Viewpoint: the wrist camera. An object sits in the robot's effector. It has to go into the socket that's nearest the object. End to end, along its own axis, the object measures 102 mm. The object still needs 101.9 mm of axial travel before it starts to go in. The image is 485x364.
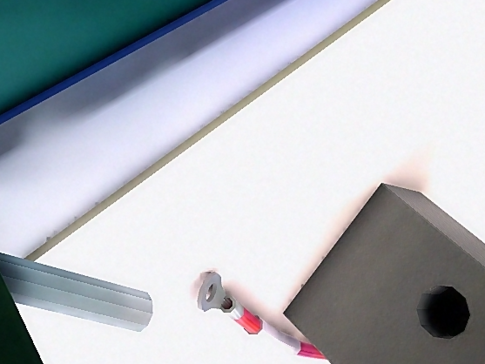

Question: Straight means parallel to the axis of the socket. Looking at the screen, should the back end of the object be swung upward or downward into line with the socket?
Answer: downward
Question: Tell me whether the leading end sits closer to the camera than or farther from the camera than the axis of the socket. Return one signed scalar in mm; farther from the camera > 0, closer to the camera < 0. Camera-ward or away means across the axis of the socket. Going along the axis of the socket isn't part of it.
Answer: 0.5
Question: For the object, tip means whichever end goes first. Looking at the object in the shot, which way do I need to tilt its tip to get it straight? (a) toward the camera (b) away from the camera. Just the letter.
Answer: b
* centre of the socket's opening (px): (442, 311)
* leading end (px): (145, 313)
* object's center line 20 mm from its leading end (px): (19, 281)
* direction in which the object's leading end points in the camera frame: [0.80, 0.32, 0.51]
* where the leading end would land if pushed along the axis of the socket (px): (440, 312)
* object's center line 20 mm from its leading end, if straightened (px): (38, 313)
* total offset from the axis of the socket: 0.5 mm
